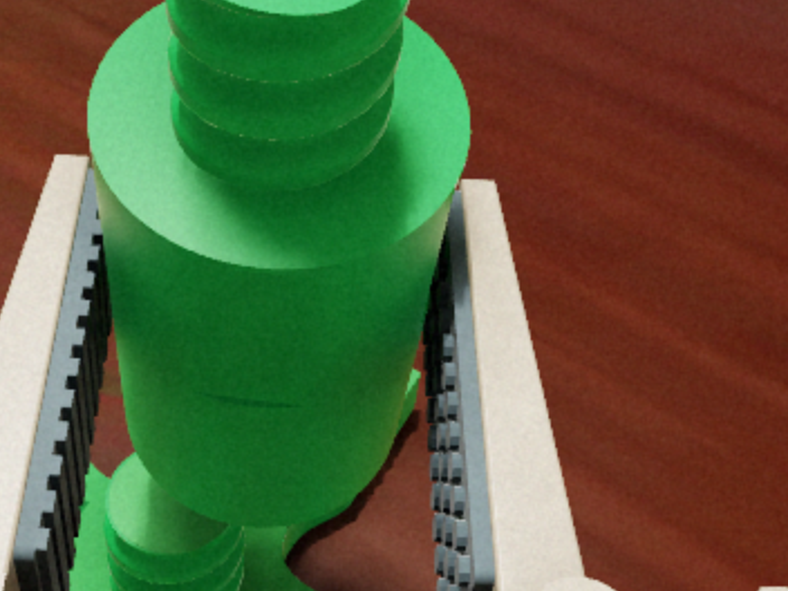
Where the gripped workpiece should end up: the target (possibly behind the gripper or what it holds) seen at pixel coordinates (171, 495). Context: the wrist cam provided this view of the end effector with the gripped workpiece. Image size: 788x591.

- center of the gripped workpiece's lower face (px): (262, 398)
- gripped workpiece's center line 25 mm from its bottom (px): (267, 312)
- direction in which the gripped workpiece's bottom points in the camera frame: [-0.05, 0.55, 0.83]
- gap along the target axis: 21 mm
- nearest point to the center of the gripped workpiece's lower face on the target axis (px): (167, 417)
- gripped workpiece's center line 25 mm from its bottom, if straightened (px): (267, 289)
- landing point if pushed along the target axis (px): (259, 476)
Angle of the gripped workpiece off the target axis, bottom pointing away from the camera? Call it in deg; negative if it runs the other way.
9
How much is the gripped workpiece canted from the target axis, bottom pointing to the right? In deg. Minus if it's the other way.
0
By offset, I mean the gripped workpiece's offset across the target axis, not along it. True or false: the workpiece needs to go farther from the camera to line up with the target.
False
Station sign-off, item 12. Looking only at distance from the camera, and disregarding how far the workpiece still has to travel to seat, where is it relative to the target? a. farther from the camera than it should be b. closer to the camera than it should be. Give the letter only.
a
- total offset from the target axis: 15 mm
